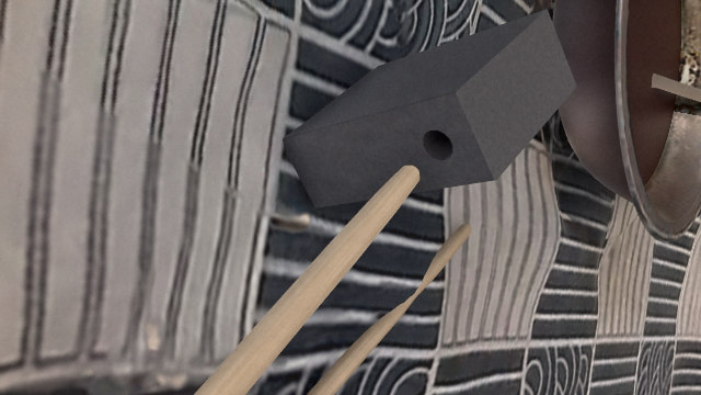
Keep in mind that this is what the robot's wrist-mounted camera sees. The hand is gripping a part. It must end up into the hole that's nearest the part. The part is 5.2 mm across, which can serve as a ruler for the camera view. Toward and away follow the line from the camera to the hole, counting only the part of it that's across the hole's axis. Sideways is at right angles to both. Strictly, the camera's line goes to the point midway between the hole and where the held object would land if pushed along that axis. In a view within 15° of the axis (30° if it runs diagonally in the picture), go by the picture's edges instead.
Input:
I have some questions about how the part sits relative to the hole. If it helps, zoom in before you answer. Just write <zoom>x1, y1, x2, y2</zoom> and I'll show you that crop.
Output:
<zoom>310, 90, 480, 260</zoom>
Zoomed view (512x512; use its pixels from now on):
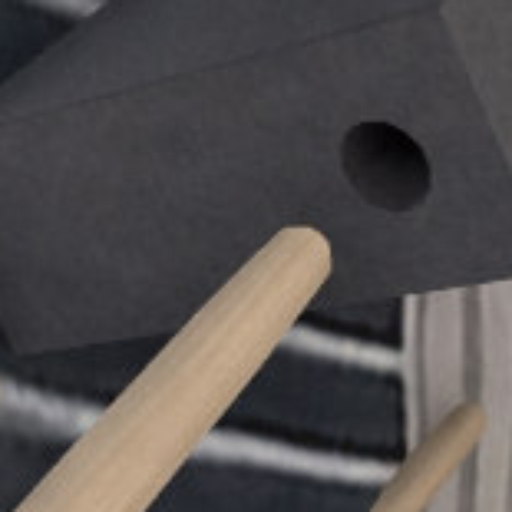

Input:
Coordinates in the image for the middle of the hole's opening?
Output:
[385, 166]

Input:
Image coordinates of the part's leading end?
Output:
[310, 245]

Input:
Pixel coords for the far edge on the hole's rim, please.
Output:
[357, 193]

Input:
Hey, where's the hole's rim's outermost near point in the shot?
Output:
[413, 138]

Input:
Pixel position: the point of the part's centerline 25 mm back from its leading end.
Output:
[91, 497]

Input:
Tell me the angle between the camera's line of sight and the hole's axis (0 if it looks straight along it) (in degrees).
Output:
42°

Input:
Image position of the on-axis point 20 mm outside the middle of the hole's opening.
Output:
[215, 331]

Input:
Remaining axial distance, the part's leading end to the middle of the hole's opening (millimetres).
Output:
9.2 mm

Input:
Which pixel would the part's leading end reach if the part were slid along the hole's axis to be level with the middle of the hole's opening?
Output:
[384, 173]

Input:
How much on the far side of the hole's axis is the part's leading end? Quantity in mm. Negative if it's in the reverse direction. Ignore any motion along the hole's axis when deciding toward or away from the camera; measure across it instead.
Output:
0.5

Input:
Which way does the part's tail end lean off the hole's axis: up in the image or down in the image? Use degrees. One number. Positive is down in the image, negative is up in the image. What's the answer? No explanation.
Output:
3

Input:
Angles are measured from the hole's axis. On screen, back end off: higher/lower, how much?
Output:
Lower, 3°
